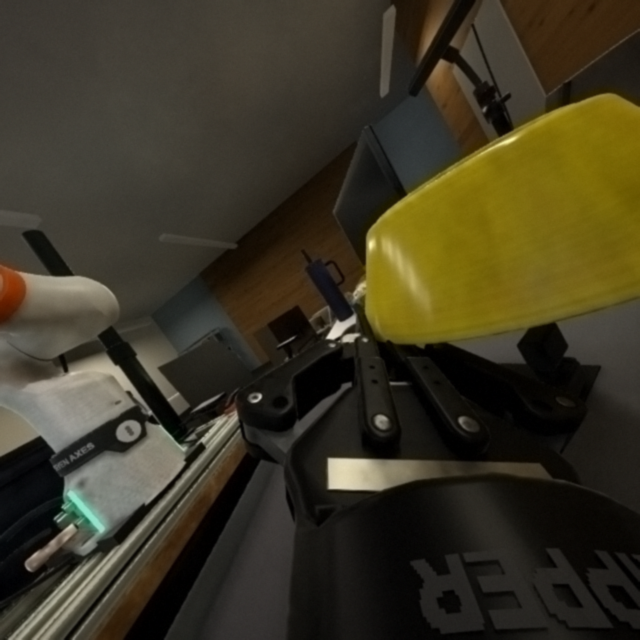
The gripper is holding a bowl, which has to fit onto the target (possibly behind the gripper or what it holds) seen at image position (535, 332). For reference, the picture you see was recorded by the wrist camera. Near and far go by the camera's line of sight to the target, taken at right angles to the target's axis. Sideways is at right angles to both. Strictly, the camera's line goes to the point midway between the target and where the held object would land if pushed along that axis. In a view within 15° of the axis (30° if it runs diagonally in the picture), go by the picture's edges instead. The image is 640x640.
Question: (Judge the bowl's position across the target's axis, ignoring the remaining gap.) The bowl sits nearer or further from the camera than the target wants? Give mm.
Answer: Nearer, 18 mm.
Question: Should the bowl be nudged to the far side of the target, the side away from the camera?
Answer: Yes
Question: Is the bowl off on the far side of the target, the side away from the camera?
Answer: No
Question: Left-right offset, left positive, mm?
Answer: 6 mm
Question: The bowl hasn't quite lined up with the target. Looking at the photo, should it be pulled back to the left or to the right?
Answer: It should be pulled back to the right.
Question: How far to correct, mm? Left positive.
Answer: -6 mm
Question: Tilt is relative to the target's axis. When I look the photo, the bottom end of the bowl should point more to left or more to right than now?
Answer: right
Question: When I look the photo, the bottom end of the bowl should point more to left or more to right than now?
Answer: right
